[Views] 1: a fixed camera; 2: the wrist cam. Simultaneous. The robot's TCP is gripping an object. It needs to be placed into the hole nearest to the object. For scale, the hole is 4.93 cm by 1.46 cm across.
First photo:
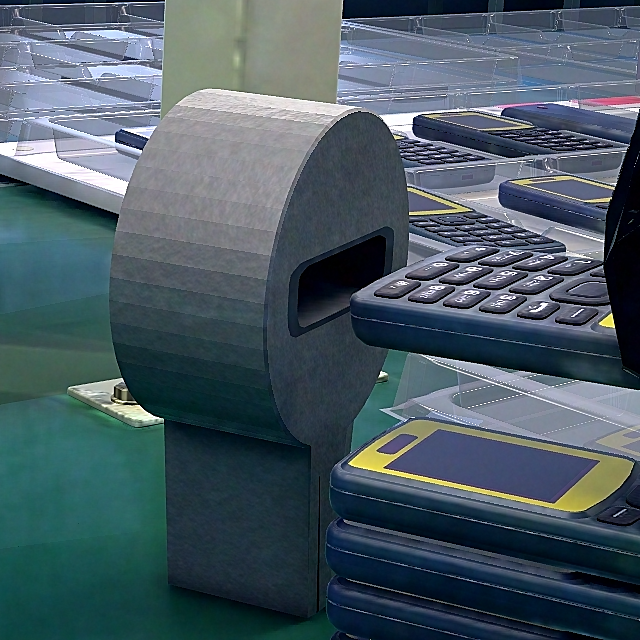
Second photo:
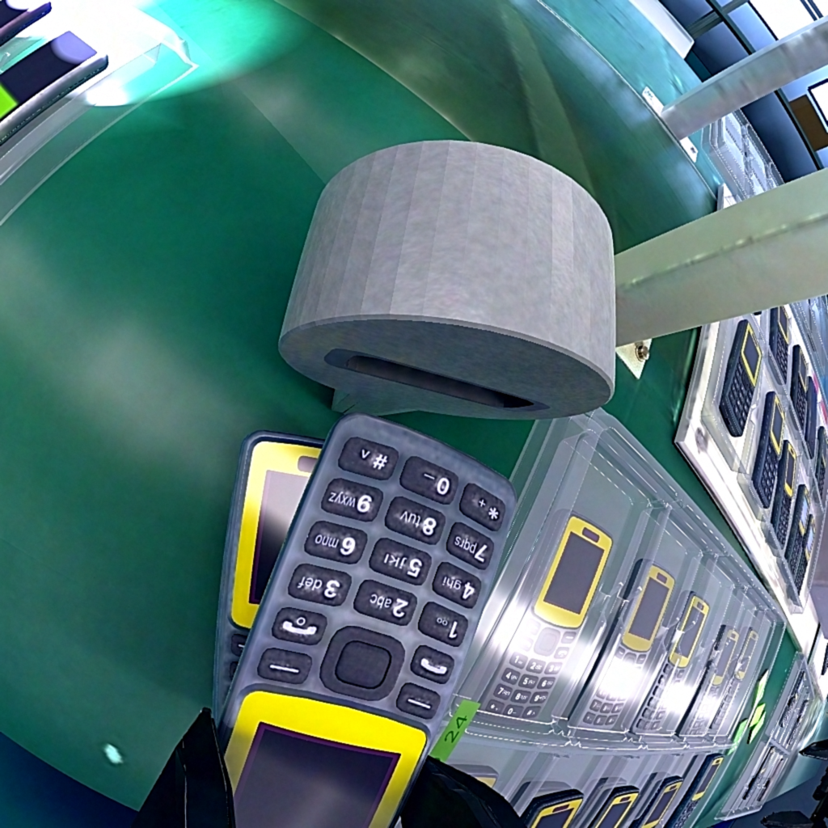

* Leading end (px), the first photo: (399, 289)
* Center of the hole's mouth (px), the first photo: (343, 279)
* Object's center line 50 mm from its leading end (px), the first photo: (582, 315)
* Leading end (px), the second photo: (435, 443)
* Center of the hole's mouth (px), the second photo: (443, 385)
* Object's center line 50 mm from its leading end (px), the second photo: (361, 645)
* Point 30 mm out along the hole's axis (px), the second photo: (426, 508)
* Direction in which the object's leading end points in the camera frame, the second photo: [0.33, -0.88, 0.34]
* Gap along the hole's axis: 14 mm
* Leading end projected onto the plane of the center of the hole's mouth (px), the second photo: (443, 385)
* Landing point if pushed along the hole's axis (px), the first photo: (343, 279)
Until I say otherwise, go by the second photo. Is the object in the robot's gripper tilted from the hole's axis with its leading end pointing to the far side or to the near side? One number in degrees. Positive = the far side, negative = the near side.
11
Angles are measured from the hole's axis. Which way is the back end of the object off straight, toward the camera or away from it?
Toward the camera, by 11°.
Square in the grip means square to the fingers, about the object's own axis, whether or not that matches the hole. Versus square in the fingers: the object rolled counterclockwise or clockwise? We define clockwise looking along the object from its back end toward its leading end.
Counterclockwise
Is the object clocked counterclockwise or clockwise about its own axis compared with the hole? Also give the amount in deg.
Counterclockwise, 7°
